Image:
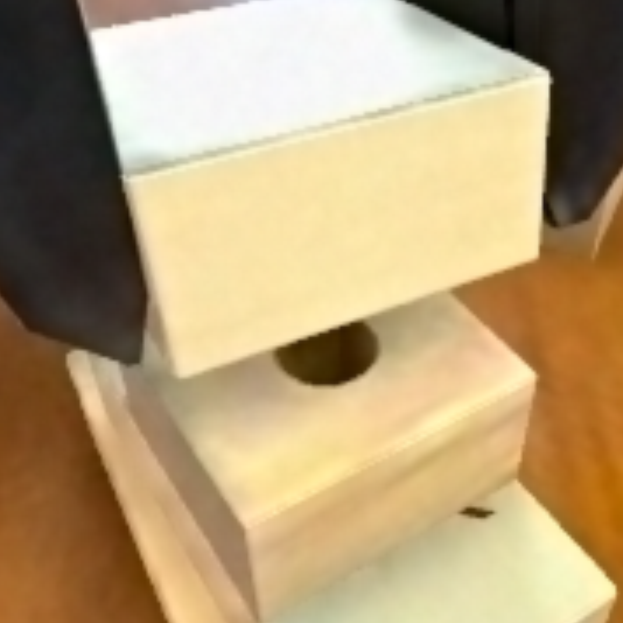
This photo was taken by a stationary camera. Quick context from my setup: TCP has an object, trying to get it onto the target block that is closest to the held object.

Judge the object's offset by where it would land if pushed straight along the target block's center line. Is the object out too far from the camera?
Yes
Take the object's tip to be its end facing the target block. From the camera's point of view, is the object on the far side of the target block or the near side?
The far side
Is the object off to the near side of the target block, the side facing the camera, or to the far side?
far
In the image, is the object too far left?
Yes
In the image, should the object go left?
No
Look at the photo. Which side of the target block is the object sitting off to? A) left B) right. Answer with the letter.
A
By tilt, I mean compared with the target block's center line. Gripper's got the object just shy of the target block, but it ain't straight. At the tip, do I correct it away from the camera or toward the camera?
Away
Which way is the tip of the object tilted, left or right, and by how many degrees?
Right, 3 degrees
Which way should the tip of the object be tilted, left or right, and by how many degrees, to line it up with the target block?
Left, 3 degrees
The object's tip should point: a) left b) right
a
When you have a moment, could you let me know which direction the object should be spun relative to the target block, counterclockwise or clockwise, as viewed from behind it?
Counterclockwise
